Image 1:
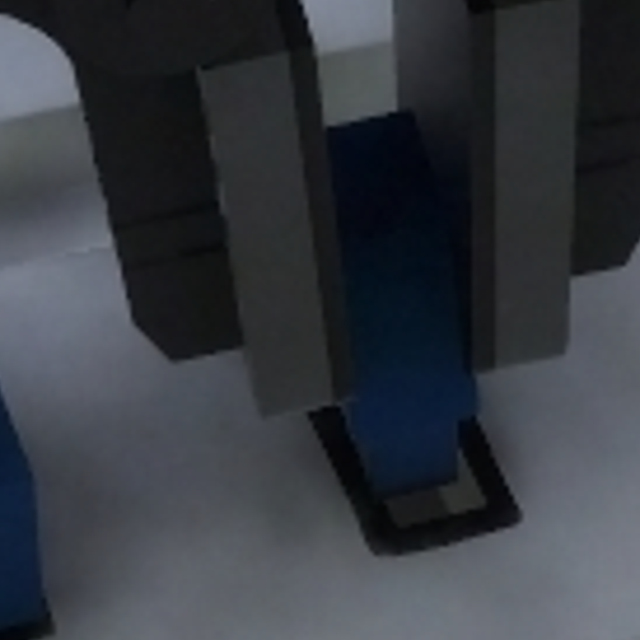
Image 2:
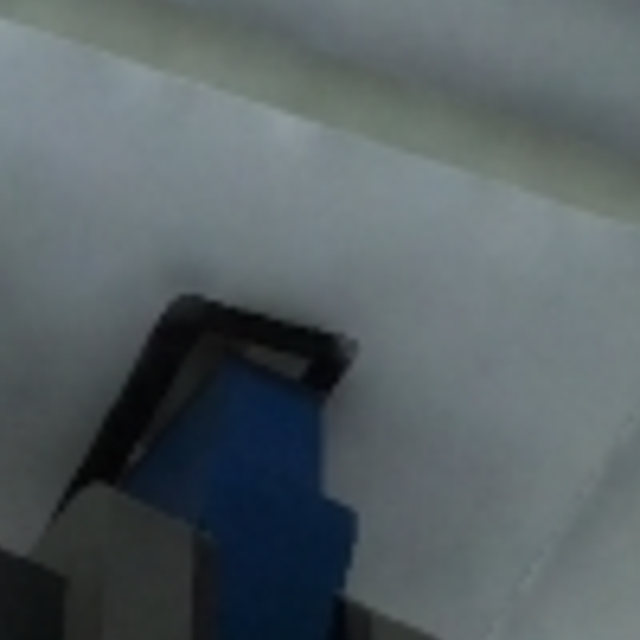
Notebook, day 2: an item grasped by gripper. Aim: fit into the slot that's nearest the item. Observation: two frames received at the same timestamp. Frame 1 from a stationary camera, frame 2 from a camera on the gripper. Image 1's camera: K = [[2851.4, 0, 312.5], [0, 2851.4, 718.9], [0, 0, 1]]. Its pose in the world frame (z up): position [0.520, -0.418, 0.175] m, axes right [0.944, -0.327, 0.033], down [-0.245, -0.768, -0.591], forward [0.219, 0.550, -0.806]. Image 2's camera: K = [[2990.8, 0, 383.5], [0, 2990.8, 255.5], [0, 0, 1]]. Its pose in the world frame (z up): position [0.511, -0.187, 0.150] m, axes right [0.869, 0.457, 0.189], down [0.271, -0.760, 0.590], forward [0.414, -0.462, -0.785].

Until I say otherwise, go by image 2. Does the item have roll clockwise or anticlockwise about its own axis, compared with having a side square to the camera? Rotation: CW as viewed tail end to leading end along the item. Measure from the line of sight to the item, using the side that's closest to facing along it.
clockwise
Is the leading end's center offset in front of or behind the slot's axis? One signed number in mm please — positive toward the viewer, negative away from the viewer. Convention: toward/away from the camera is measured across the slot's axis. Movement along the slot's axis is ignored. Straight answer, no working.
1.5
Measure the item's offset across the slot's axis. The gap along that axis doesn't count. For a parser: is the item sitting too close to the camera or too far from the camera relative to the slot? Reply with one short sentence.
It is too close to the camera.
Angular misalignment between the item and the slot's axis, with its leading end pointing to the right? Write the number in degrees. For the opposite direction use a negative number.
10
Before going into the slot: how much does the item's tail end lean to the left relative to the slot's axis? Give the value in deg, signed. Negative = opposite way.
10
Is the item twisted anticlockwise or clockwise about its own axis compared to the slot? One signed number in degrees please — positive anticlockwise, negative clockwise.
-6
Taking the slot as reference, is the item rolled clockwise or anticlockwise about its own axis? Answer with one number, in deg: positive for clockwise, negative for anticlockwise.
6
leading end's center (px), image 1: [386, 393]
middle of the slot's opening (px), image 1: [399, 422]
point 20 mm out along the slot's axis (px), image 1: [415, 228]
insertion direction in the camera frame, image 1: [-0.03, 0.59, 0.81]
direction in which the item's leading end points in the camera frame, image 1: [0.07, 0.47, 0.88]
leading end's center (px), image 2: [194, 469]
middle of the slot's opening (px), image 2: [189, 467]
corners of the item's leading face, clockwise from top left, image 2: [228, 347], [324, 393], [161, 583], [68, 541]
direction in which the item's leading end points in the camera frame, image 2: [-0.02, -0.62, 0.78]
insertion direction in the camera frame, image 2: [-0.19, -0.59, 0.78]
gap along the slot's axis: 2.0 mm
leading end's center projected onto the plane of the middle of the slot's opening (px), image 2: [189, 447]
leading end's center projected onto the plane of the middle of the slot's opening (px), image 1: [384, 411]
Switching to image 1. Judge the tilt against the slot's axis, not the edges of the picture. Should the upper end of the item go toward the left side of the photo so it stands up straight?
No
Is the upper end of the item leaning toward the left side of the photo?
Yes
